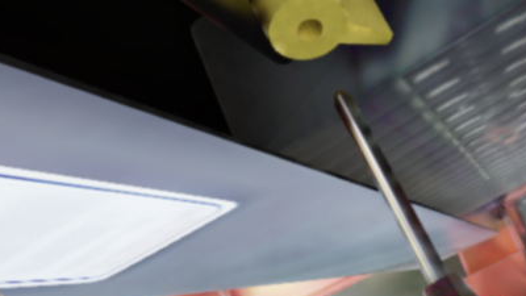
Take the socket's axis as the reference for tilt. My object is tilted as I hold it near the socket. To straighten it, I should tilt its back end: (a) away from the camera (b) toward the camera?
a
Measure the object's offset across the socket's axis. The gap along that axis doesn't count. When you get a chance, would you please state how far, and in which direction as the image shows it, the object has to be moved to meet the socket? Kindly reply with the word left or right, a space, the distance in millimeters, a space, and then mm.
right 2 mm
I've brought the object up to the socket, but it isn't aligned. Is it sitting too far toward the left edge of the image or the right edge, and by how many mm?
The left edge, 2 mm
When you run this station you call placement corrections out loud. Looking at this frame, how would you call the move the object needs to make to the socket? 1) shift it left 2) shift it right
2
